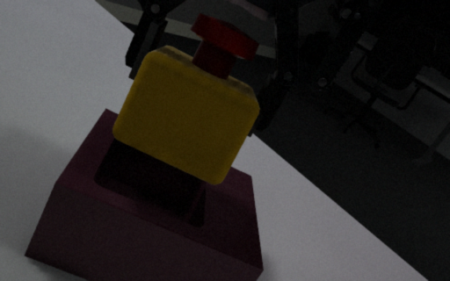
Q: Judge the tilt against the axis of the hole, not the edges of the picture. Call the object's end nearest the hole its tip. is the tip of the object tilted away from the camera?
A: no
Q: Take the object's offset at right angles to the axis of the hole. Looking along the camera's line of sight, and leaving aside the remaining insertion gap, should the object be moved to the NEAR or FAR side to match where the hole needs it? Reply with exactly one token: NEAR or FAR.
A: FAR
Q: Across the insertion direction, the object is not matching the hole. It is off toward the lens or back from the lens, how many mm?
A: Toward the lens, 4 mm.
